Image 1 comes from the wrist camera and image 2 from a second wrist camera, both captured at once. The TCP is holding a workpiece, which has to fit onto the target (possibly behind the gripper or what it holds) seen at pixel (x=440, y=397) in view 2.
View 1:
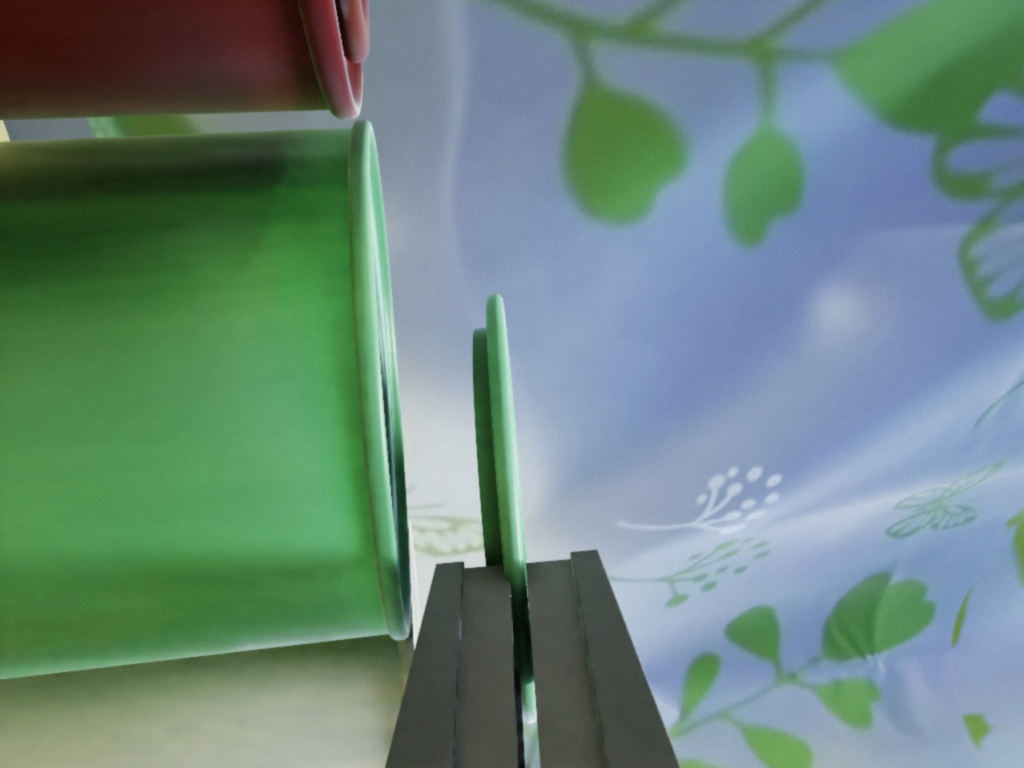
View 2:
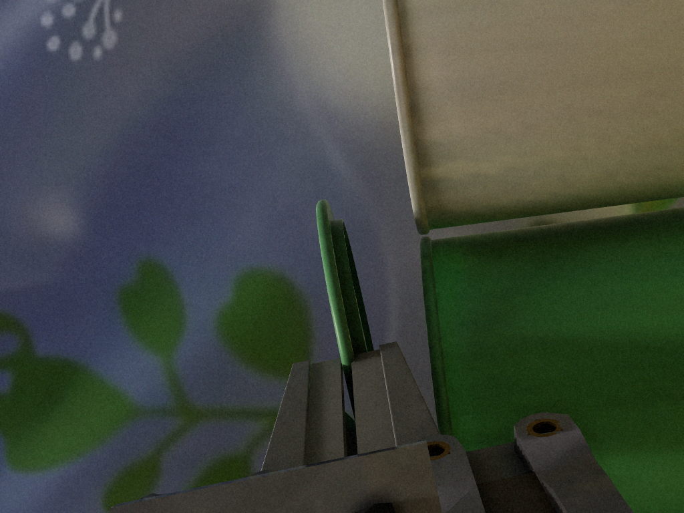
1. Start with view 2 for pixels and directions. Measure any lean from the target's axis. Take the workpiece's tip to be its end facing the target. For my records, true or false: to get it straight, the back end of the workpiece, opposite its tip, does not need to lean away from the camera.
False
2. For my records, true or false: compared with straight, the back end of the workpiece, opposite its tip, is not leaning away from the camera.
True
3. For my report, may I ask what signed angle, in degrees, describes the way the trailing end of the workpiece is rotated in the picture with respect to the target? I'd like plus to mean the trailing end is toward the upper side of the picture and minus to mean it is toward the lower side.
-5.7°
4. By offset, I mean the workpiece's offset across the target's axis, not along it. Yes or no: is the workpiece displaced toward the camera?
Yes
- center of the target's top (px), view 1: (392, 380)
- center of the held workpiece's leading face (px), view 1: (490, 502)
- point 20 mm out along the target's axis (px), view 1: (487, 373)
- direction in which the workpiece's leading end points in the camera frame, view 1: [-1.00, 0.09, 0.01]
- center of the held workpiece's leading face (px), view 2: (368, 338)
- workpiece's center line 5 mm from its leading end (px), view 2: (352, 342)
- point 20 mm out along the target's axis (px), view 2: (378, 404)
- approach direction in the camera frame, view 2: [0.98, -0.12, -0.13]
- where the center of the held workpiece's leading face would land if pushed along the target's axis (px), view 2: (430, 331)
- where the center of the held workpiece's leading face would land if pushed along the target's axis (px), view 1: (402, 510)
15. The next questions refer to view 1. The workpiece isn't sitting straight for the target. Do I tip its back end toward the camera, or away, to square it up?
Away
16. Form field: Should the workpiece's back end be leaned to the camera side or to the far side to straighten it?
The back end should be leaned 7.2° to the far side.
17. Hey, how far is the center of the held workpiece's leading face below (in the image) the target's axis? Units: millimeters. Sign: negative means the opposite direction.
+27.3
